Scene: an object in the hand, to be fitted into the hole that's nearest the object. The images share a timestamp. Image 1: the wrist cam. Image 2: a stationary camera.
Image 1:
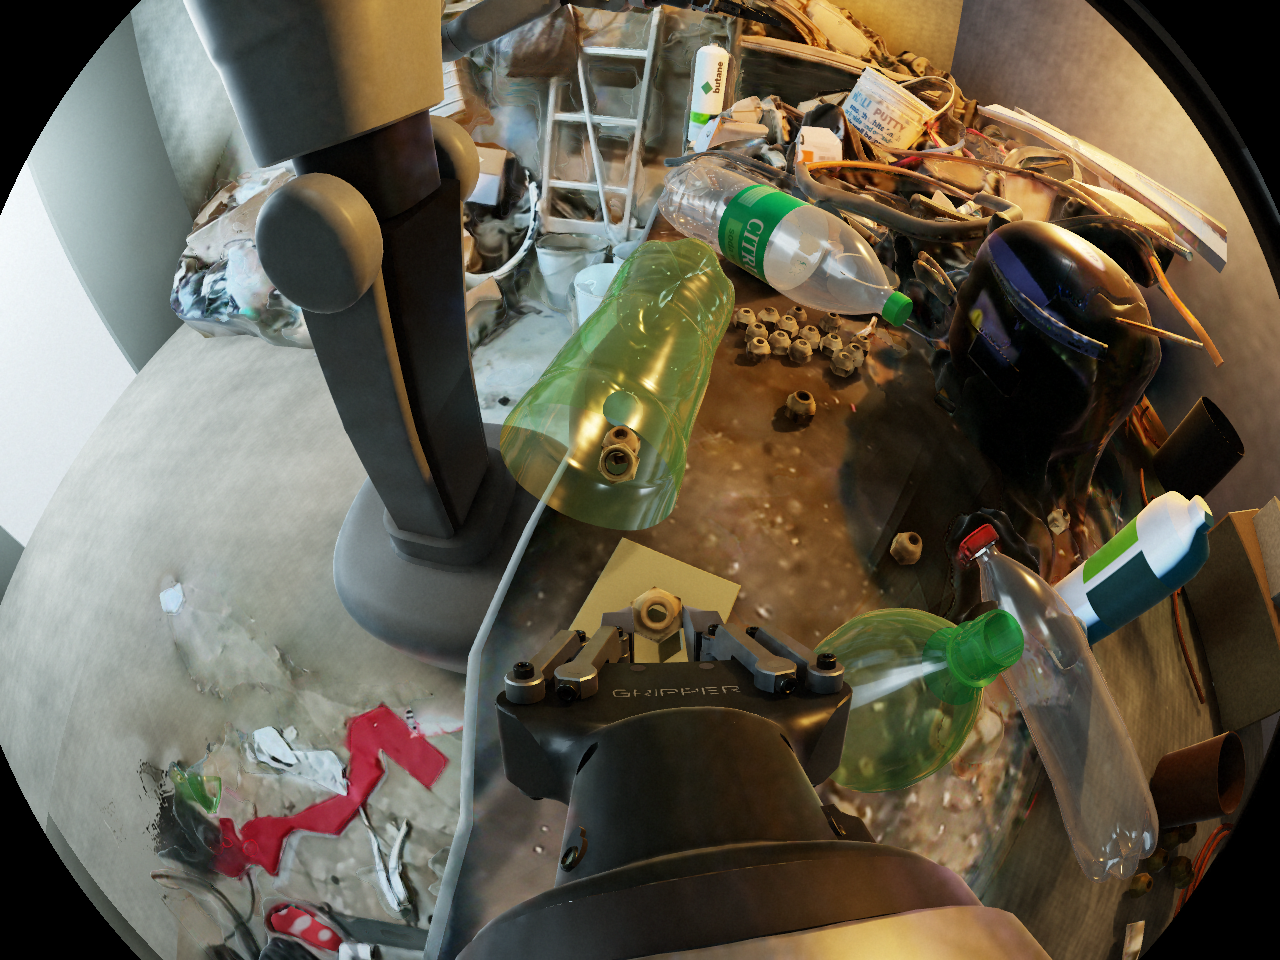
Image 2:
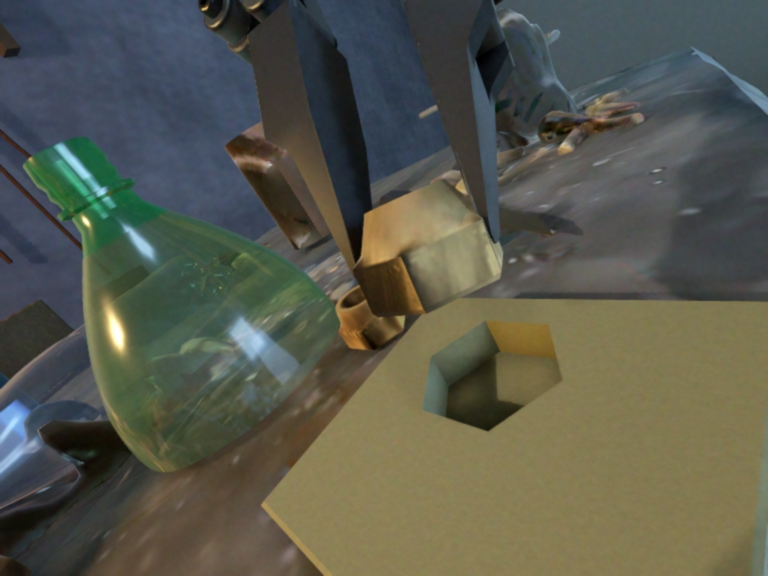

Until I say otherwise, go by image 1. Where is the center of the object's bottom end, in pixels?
(655, 617)
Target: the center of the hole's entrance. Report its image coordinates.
(655, 636)
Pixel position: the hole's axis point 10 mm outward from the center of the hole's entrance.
(655, 630)
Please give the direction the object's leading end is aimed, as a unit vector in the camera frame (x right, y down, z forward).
[-0.01, 0.39, 0.92]
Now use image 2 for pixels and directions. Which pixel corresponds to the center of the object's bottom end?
(441, 287)
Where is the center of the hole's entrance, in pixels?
(486, 366)
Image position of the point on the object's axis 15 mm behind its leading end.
(410, 213)
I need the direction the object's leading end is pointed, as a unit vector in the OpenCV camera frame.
[0.40, 0.90, 0.18]
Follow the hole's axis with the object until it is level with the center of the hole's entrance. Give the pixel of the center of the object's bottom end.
(487, 374)
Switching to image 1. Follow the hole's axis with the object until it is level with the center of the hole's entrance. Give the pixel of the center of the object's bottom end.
(654, 632)
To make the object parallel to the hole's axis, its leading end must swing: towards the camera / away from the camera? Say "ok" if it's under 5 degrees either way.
Towards
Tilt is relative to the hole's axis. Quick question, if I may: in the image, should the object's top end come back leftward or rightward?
It should come back 2° leftward.
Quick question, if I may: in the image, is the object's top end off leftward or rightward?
It is off 2° rightward.
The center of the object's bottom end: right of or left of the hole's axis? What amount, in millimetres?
Left, 1 mm
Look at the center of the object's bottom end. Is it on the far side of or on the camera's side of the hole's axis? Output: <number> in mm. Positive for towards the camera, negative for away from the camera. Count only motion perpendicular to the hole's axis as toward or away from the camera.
-2
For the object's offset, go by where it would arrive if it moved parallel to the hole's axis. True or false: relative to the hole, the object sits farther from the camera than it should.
True
